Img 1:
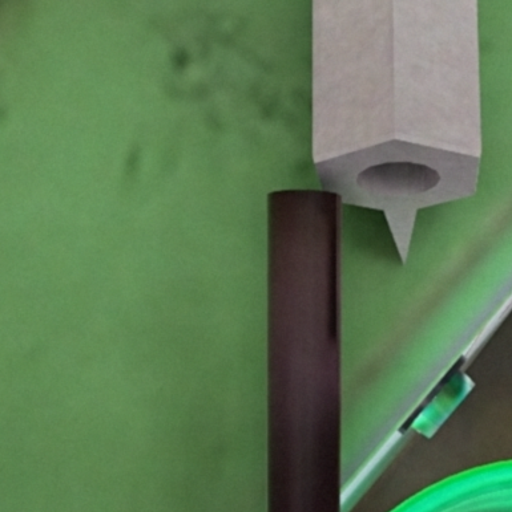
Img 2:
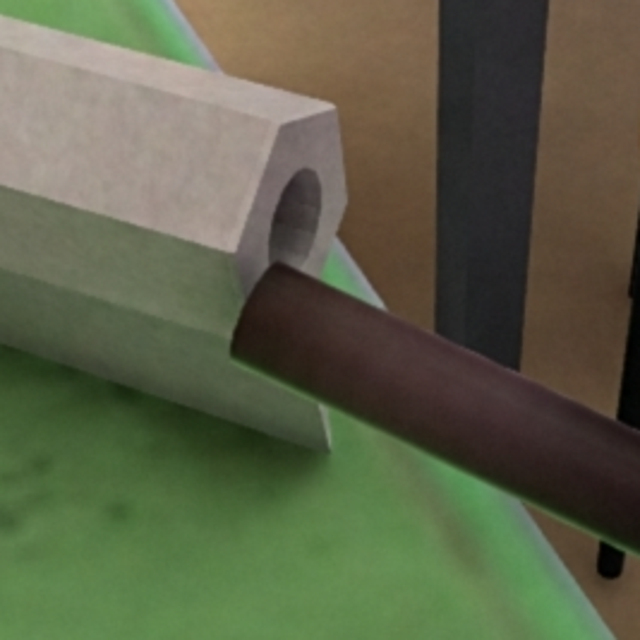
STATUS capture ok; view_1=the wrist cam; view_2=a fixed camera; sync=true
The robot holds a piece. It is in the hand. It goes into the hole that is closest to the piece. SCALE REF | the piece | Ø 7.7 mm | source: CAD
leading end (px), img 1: (303, 196)
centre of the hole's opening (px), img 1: (398, 179)
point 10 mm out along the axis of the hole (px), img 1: (399, 274)
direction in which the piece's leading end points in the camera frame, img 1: [0.01, -1.00, -0.06]
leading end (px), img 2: (256, 311)
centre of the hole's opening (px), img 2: (295, 224)
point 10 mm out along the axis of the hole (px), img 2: (422, 261)
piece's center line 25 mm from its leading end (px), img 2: (590, 470)
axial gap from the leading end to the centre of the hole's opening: 1.9 mm
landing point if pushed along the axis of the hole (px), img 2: (232, 304)
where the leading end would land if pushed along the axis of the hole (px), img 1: (304, 178)
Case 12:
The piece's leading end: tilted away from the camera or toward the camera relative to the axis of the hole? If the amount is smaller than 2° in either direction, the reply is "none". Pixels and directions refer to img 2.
toward
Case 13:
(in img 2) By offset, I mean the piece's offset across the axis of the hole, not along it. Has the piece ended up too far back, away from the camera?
No
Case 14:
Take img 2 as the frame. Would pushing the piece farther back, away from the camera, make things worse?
No
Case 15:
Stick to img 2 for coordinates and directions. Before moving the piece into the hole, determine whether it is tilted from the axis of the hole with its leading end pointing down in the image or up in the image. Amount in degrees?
up, 8.7°
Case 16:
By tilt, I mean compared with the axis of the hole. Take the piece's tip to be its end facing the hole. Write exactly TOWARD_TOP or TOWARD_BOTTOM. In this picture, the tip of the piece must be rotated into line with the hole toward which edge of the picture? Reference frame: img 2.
TOWARD_BOTTOM
